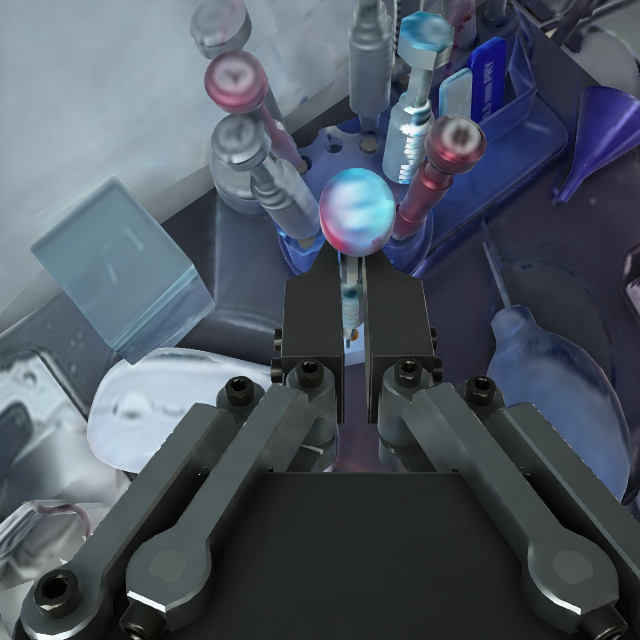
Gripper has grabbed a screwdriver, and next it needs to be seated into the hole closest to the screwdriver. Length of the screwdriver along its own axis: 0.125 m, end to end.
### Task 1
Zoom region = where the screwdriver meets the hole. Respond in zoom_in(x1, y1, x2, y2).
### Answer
zoom_in(300, 310, 400, 410)
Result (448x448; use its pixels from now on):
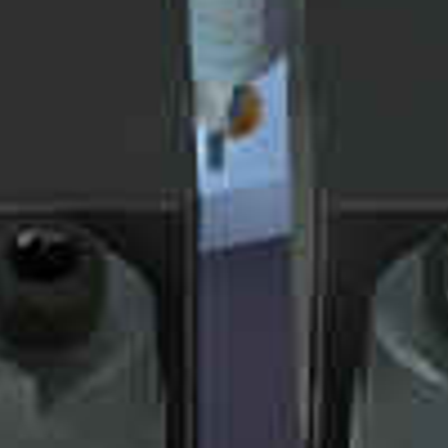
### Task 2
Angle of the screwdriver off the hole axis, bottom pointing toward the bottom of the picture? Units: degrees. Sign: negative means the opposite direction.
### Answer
1
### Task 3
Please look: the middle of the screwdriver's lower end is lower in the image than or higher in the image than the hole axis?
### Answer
Lower
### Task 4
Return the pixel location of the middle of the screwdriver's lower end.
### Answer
(214, 169)
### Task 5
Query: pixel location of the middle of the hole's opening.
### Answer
(233, 108)
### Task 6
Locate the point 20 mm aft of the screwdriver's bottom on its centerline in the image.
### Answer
(215, 106)
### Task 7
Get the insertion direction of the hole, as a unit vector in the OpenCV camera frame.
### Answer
[0.03, 0.29, 0.96]
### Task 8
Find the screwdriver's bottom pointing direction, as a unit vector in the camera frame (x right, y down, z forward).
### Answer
[0.04, 0.31, 0.95]
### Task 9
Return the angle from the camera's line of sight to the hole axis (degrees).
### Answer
15
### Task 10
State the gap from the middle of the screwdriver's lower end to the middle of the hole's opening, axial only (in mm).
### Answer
13.8
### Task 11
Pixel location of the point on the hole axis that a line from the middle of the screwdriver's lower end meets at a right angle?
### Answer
(236, 68)
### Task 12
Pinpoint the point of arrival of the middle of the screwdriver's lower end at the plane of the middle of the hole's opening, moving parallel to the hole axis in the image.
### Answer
(212, 204)
